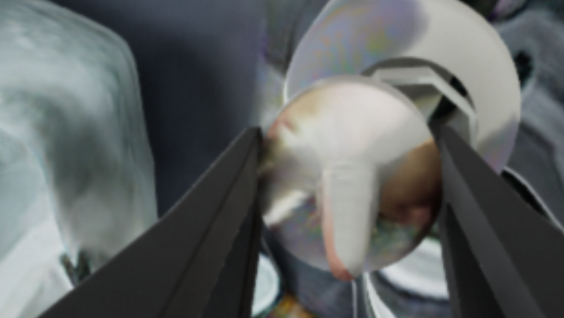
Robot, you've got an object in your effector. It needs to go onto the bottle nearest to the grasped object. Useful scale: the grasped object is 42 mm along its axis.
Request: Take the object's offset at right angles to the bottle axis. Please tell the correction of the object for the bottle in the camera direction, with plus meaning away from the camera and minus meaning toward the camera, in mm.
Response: -1.1 mm
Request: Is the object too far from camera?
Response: Yes
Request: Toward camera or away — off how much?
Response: 1.1 mm away from the camera.
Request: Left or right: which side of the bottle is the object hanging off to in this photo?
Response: left
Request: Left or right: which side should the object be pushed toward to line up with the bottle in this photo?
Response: right
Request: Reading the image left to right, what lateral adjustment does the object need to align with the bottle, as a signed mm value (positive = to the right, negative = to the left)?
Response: +13.8 mm
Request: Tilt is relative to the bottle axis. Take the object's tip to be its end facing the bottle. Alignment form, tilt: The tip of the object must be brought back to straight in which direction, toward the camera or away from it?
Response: The tip must be brought back 2° toward the camera.
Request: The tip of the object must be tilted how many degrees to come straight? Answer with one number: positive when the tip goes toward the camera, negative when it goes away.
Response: +2°
